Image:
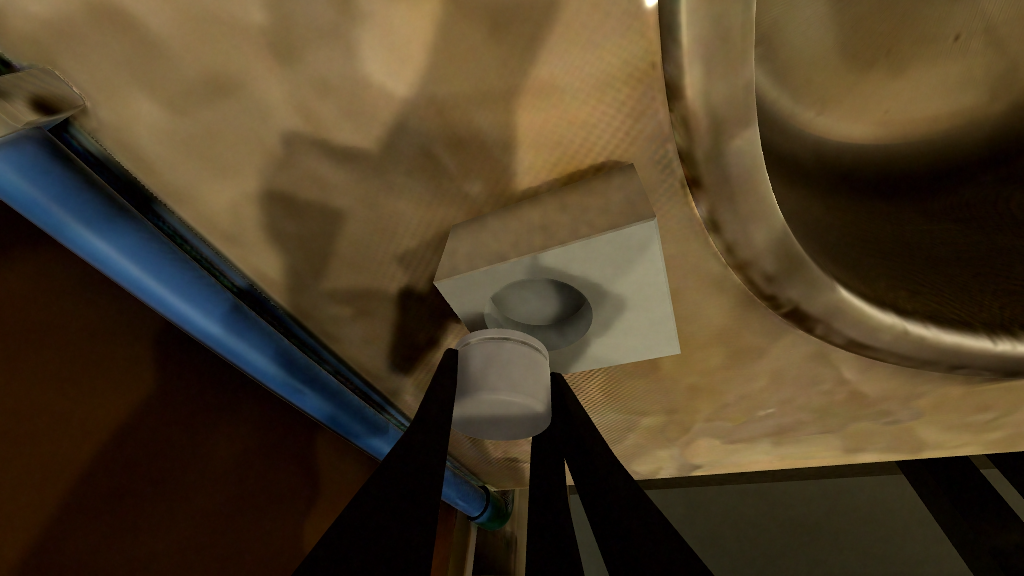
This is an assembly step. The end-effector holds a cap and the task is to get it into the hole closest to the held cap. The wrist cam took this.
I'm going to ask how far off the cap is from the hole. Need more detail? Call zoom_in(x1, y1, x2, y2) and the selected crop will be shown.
zoom_in(370, 210, 680, 520)
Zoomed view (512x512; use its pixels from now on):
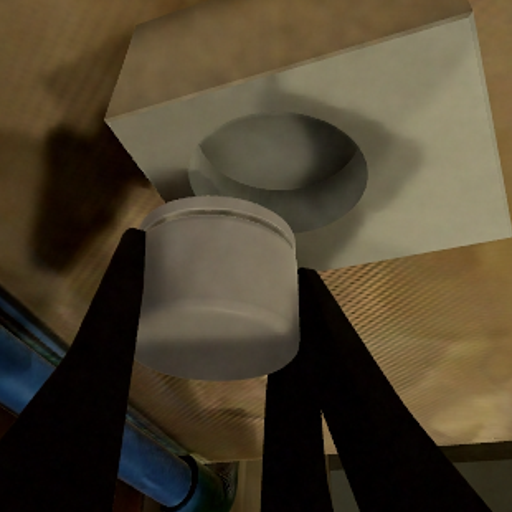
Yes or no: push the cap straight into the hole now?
No. Swing the cap's rear end 5° closer to the camera, pivoting on its leading end. Move the cap 11.2 mm right and 7.6 mm closer to the camera. Then guide it straight in.
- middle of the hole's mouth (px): (277, 179)
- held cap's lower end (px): (216, 241)
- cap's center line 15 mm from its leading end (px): (211, 314)
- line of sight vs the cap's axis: 58°
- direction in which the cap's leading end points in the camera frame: [0.04, -0.73, 0.68]
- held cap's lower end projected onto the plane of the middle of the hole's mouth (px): (220, 200)
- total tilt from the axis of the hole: 5°
